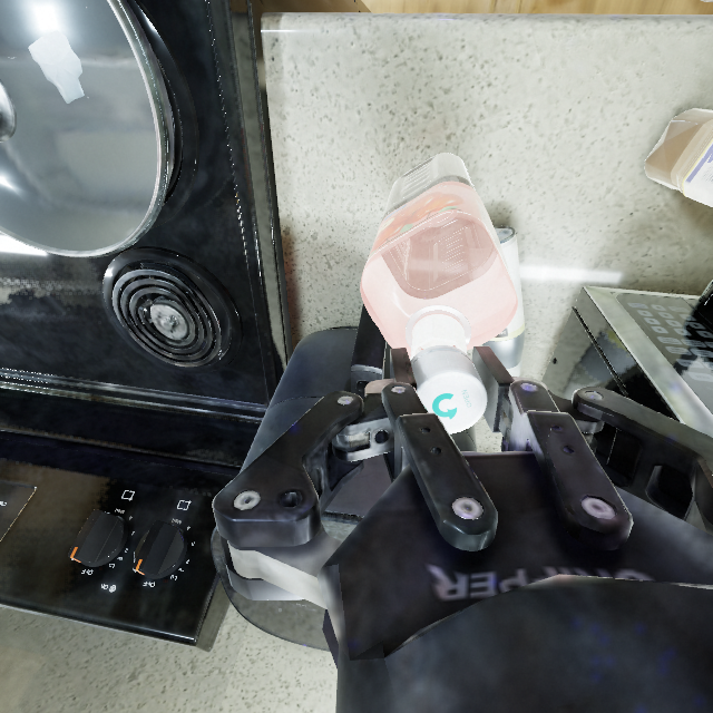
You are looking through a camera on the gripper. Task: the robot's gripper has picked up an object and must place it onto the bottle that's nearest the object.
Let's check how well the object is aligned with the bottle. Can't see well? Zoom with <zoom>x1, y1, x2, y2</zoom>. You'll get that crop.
<zoom>370, 320, 490, 440</zoom>
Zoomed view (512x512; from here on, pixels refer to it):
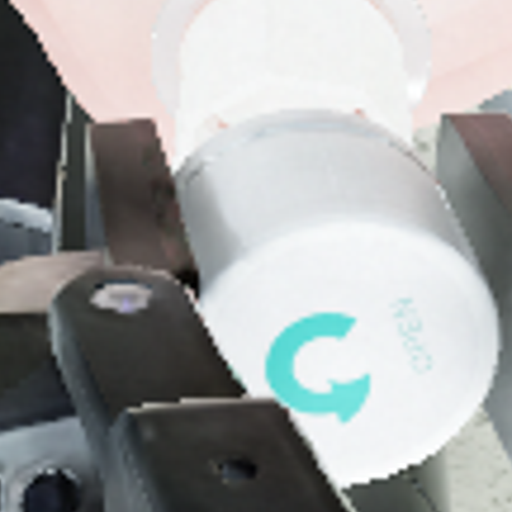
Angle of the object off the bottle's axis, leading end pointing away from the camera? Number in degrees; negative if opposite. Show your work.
If it were straight, the object would be seen about 39° from end-on
It's seen about 31° from end-on
Its rear end leans 39 - 31 = 8° closer to the camera, so its leading end points farther from the camera
Answer: 8
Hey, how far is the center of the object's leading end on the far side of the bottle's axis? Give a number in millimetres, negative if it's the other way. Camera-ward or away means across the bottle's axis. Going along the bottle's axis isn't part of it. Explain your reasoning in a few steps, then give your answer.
Leading end at x=296, y=238, bottle at x=289, y=172
Gap along the axis ≈ 7.0 mm
Pushed straight on, it lands at x=295, y=198
Its miss has a component of 26.1 px farther from the camera
Scale that way ≈ 7.3 px/mm
Offset = 26.1 / 7.3 = 3.6 mm
Answer: 3.6
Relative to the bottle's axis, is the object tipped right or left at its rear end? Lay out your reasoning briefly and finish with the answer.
Leading end at x=296, y=238
20 mm back along its center line: x=334, y=341
If it were straight, that would be at x=299, y=369
The difference has a component of 35.3 px right
At about 10.71 px/mm, that's 35.3 / 10.71 = 3.3 mm
Its rear end leans asin(3.3 / 20) = 9° that way, so its leading end points left
Answer: Right
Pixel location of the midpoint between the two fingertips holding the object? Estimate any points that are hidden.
x=288, y=201
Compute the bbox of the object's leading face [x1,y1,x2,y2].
[149, 105, 445, 362]
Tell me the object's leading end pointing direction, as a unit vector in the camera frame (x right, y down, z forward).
[0.02, -0.44, 0.90]
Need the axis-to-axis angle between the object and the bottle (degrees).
13
